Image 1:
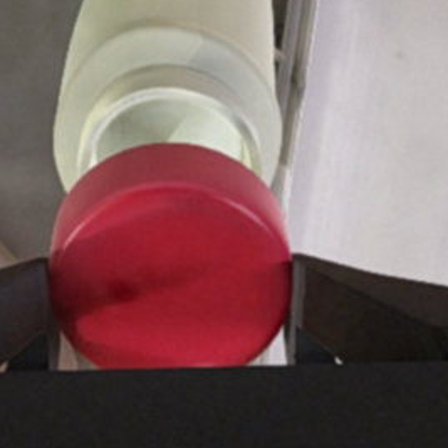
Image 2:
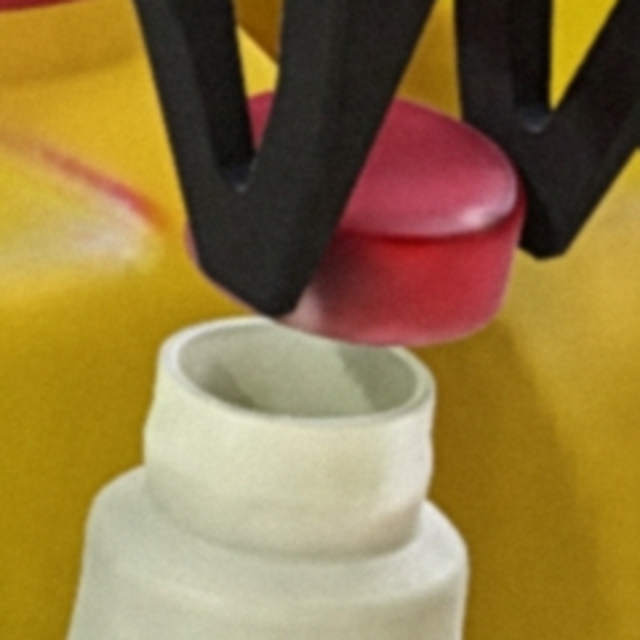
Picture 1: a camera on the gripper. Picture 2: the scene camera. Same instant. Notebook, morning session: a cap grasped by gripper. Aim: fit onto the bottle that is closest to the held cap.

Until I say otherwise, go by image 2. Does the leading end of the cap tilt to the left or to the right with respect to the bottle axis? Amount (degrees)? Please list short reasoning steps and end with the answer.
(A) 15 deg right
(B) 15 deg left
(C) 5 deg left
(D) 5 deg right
Leading end at (344, 261)
10 mm back along its center line: (361, 188)
If it were straight, that would be at (353, 182)
The difference has a component of 7.9 px to the right
At about 8.63 px/mm, that's 7.9 / 8.63 = 0.9 mm
Its back end leans asin(0.9 / 10) = 5° that way, so its leading end points to the left
=> C

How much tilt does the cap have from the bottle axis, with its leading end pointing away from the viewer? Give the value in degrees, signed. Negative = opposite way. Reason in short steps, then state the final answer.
Leading end at (344, 261)
10 mm back along its center line: (361, 188)
If it were straight, that would be at (353, 182)
The difference has a component of 3.8 px toward the viewer
At about 3.07 px/mm, that's 3.8 / 3.07 = 1.2 mm
Its back end leans asin(1.2 / 10) = 7° that way, so its leading end points away from the viewer
=> 7

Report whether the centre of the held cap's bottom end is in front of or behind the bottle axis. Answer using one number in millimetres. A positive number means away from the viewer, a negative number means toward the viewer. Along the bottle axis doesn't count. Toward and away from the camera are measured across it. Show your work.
Image 2: leading end at (344, 261), bottle at (297, 368)
Image 1: leading end at (171, 249), bottle at (170, 179)
Let g be the gap along the axis, d the offset away from image 2's camera, and s the offset to the right in image 2
s ≈ 4.1 mm
In image 2 it looks 13.1 mm out along the axis: 0.92 g + 0.39 d = 13.1
In image 1 it looks 11.3 mm out along the axis: 0.31 g - 0.71 d + 0.64 s = 11.3
Solving: g = 16.4 mm, d = -5.1 mm
=> -5.1

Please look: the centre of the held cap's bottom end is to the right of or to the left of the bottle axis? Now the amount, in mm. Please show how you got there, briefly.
Leading end at (344, 261), bottle at (297, 368)
Gap along the axis ≈ 16.3 mm
Pushed straight on, it lands at (329, 388)
Its miss has a component of 34.4 px to the right
Scale that way ≈ 8.47 px/mm
Offset = 34.4 / 8.47 = 4.1 mm
=> 4.1 mm right
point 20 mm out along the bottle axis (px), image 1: (172, 220)
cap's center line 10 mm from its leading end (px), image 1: (171, 283)
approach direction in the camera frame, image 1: [-0.08, -0.43, 0.90]
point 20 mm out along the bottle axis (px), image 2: (315, 213)
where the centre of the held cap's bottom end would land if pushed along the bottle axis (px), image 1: (170, 214)

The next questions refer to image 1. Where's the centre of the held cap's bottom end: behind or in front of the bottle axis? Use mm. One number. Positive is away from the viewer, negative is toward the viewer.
6.5

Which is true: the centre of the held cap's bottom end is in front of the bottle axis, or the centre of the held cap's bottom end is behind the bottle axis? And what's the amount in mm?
6.5 mm behind
